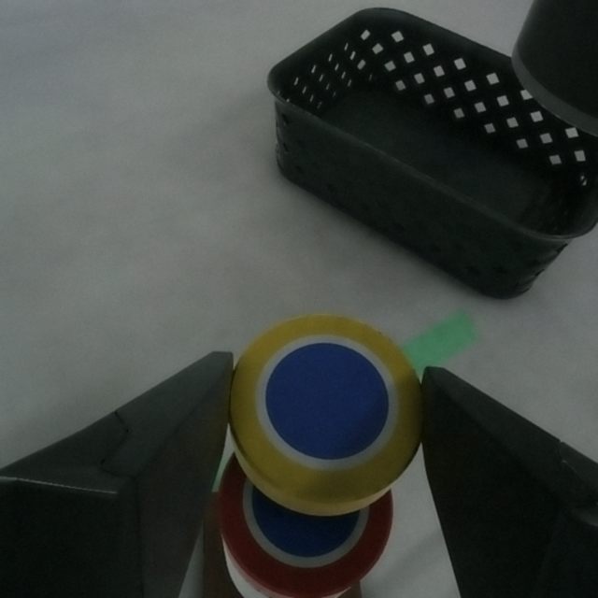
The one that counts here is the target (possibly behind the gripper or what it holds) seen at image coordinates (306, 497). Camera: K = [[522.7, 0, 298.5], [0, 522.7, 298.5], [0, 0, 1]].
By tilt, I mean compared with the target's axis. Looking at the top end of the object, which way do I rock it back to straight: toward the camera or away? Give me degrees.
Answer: Away from the camera, 3°

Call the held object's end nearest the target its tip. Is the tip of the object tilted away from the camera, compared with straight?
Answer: Yes

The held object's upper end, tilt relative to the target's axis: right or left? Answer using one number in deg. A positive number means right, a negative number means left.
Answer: -1

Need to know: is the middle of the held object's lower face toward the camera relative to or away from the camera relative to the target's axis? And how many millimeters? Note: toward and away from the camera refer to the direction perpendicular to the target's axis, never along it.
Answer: away, 13.3 mm

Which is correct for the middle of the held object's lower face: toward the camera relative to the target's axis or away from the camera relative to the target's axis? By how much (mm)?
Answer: away, 13.3 mm
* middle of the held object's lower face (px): (321, 419)
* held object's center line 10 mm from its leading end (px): (325, 403)
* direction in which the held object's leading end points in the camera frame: [-0.06, 0.54, 0.84]
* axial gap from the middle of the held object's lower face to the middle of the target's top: 13.2 mm
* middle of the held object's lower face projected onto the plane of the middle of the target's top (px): (315, 440)
